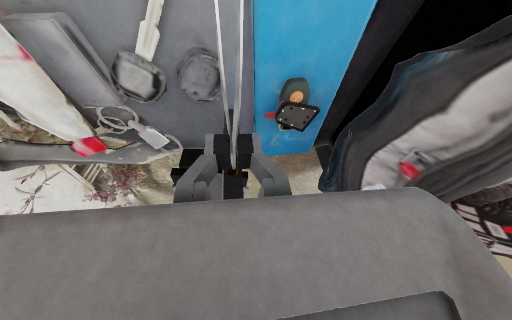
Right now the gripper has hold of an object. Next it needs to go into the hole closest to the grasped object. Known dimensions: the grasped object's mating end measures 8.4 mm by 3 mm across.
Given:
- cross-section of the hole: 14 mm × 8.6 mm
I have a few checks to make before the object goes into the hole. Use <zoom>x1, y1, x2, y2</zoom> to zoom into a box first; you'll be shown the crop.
<zoom>180, 110, 280, 210</zoom>
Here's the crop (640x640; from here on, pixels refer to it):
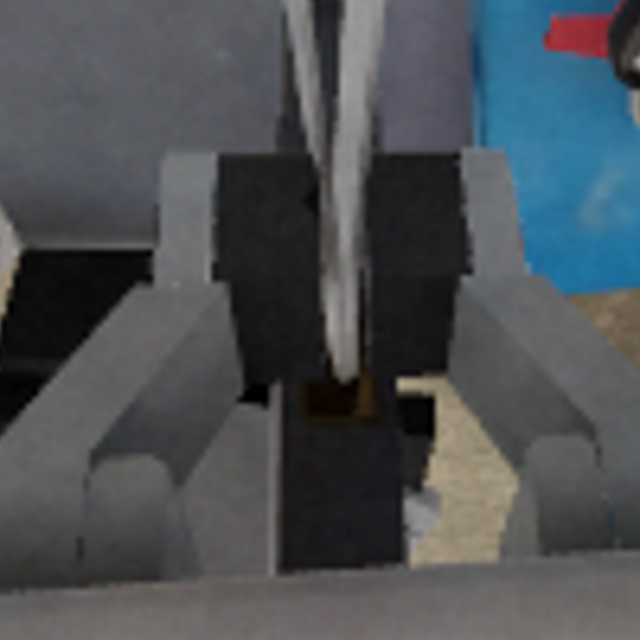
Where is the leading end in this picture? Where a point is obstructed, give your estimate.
(341, 364)
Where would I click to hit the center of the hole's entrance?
(339, 370)
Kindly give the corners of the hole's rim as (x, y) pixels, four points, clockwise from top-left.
(305, 326), (370, 328), (374, 416), (306, 415)
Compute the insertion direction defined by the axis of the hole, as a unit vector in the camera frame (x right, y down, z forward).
[-0.20, 0.59, 0.78]
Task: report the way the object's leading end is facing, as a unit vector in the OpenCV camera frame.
[-0.10, 0.54, 0.84]
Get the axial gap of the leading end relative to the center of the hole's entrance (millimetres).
1.7 mm
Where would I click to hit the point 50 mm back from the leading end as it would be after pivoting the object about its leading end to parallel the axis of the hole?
(388, 58)
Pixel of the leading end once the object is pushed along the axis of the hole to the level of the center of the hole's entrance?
(340, 371)
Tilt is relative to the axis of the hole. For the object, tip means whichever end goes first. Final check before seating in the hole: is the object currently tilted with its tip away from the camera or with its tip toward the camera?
It is tilted with its tip 5° away from the camera.
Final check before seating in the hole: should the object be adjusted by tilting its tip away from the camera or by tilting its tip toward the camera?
It should be adjusted by tilting its tip 5° toward the camera.
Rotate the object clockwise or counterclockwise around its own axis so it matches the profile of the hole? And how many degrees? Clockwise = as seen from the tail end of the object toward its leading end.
Unclear from this view: somewhere between 29 degrees clockwise and 1 degree clockwise. I'd look again from closer, or from another side.
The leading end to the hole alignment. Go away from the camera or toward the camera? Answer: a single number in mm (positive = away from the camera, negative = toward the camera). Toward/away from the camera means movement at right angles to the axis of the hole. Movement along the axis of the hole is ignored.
+0.2
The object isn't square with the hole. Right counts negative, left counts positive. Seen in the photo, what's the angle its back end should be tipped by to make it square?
-5°
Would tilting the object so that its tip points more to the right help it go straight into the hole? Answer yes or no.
no
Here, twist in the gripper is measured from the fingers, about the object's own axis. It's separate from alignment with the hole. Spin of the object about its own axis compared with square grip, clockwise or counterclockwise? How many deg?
Unclear from this view: probably between 2 degrees clockwise and 27 degrees counterclockwise. A closer look or another angle would help.
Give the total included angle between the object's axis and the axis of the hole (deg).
7 degrees
